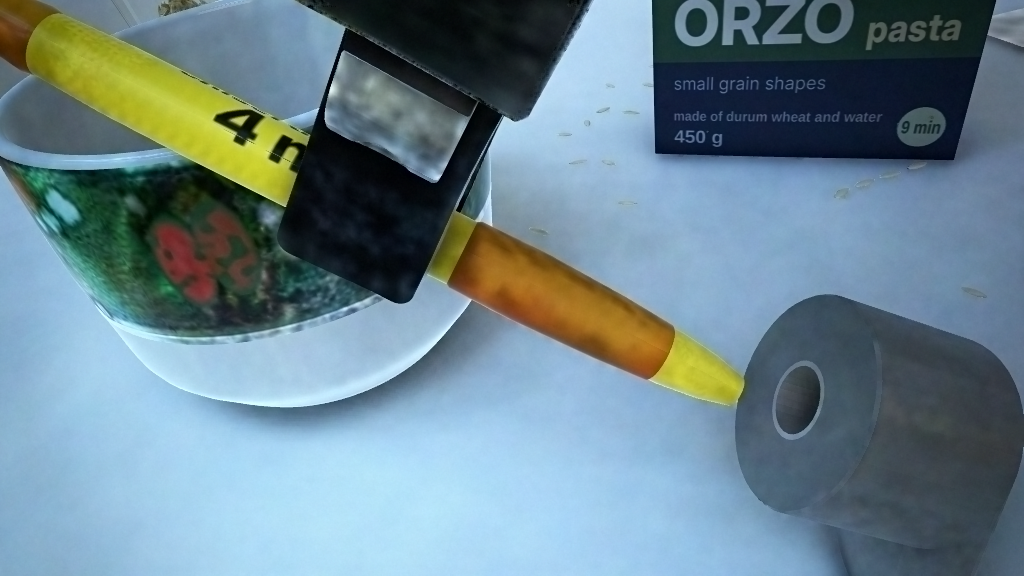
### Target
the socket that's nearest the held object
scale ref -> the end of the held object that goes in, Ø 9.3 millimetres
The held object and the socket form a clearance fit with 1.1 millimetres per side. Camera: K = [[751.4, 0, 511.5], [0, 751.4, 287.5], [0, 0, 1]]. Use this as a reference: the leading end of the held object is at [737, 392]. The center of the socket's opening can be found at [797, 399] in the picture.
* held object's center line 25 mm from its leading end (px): [603, 325]
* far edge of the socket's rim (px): [777, 394]
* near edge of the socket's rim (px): [818, 405]
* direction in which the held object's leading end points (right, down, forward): [0.89, 0.45, 0.08]
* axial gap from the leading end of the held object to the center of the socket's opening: 10 mm
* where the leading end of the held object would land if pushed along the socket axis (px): [792, 408]
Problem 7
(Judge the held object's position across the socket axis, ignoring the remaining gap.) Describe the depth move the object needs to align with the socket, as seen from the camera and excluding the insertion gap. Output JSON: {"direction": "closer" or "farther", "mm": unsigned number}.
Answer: {"direction": "closer", "mm": 1}
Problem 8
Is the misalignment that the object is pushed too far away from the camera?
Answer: Yes
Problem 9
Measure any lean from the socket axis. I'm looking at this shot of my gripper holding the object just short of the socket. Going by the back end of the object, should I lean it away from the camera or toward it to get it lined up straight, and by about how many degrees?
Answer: Toward the camera, 6.8°
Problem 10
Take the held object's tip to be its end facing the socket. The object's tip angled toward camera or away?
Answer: toward
